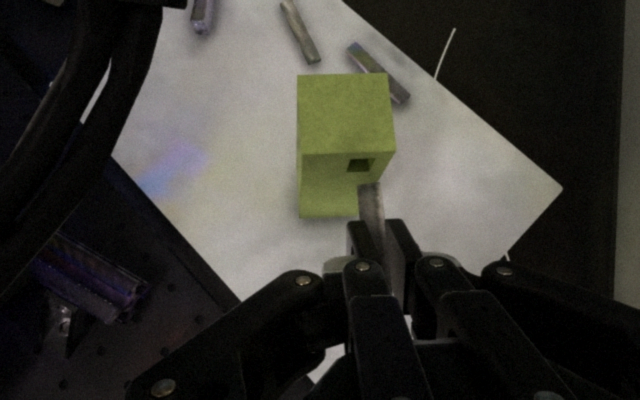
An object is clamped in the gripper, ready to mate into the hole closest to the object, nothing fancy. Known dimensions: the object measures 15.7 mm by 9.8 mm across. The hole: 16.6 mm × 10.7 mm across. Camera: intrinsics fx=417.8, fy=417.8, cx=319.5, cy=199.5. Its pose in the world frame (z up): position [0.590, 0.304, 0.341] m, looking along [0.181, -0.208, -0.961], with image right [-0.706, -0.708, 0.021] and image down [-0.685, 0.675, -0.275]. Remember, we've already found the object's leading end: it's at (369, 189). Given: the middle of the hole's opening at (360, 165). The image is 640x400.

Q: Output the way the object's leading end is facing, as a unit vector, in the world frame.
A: [0.74, -0.67, -0.09]
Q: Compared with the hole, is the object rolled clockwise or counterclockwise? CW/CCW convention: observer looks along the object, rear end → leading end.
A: Counterclockwise
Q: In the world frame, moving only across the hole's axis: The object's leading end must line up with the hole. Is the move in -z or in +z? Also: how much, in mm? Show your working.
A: Move right ≈ -3.0 mm, along [-0.65, -0.74, 0.16]
Move away from the camera ≈ -3.2 mm, along [-0.10, -0.12, -0.99]
z: -3.0 × 0.16 + -3.2 × -0.99 = 2.7 mm
Answer: +z, 2.7 mm
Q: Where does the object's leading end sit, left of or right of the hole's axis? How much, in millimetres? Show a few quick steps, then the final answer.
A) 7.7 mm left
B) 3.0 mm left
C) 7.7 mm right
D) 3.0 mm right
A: Leading end at (369, 189), hole at (360, 165)
Gap along the axis ≈ 10.0 mm
Pushed straight in, it lands at (367, 167)
Its miss has a component of 6.9 px right
Scale that way ≈ 2.31 px/mm
Offset = 6.9 / 2.31 = 3.0 mm
Answer: D
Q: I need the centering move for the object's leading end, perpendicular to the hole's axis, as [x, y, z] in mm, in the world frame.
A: [2.3, 2.6, 2.7]
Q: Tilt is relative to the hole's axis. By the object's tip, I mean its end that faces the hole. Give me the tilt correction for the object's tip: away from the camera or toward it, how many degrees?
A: Toward the camera, 5°
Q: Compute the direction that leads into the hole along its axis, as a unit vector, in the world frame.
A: [0.75, -0.66, 0.00]
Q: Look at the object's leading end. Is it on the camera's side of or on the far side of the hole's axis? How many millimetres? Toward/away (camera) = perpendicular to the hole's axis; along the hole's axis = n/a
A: Far side, 3.2 mm
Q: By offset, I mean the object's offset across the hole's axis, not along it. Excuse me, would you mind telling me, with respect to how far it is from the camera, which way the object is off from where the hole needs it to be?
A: Too far from the camera
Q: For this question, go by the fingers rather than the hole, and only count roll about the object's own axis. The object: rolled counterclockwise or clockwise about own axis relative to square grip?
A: Counterclockwise
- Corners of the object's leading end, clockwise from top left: (356, 183), (379, 180), (382, 194), (360, 196)
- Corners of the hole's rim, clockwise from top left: (350, 158), (376, 157), (369, 171), (345, 172)
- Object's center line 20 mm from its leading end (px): (374, 233)
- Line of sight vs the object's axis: 68 deg
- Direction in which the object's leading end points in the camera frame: [-0.05, -0.93, 0.35]
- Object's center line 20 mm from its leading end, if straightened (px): (374, 234)
